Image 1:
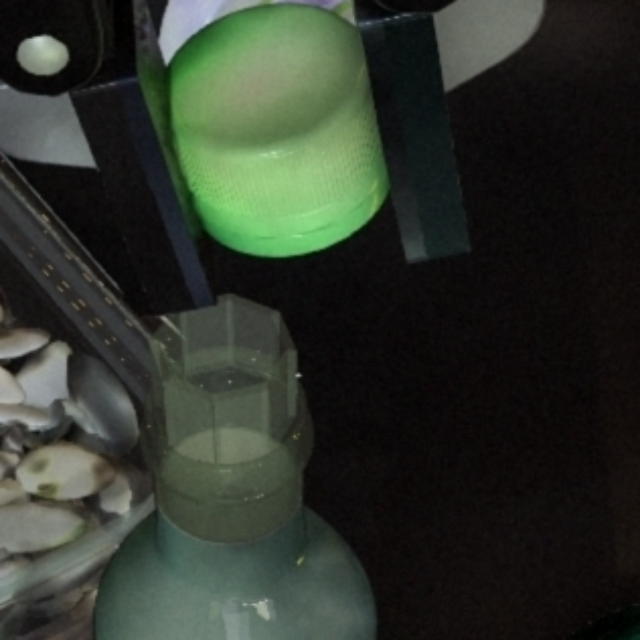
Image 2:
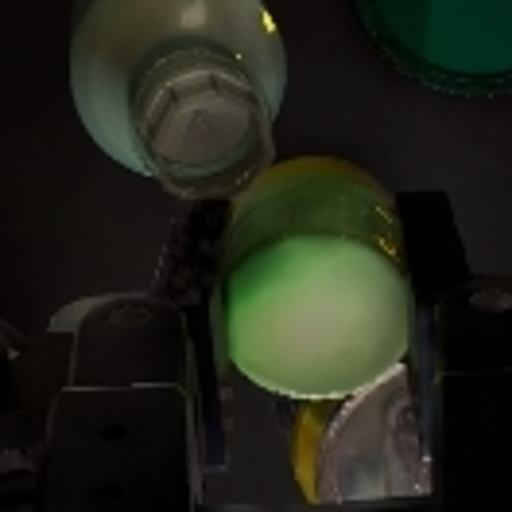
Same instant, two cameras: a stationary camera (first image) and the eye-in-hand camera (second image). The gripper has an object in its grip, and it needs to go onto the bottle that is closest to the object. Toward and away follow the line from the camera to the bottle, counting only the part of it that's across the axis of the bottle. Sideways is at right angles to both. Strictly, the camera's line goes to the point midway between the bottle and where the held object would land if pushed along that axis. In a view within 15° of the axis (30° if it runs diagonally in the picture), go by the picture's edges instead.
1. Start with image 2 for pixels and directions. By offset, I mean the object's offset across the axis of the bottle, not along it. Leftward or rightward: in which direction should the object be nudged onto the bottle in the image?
Leftward
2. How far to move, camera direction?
10 mm toward the camera.
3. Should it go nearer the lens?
Yes
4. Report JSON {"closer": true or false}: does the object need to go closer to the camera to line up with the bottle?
{"closer": true}
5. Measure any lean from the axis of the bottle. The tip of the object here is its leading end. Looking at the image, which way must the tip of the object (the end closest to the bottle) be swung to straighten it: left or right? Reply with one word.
left
